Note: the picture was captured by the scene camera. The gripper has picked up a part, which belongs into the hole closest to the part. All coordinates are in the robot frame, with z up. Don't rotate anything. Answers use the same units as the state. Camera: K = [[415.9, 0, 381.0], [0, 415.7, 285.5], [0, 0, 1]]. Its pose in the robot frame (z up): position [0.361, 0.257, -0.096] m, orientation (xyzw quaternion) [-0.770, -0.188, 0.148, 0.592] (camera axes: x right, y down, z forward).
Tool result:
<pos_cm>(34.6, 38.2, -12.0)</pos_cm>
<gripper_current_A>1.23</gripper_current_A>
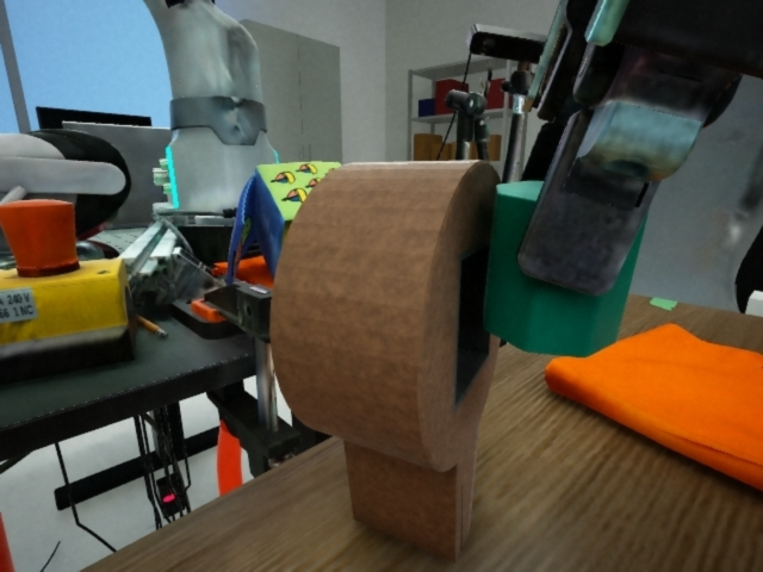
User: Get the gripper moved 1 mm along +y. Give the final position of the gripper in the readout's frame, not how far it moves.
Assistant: (34.6, 38.3, -12.0)
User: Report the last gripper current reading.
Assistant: 1.23 A
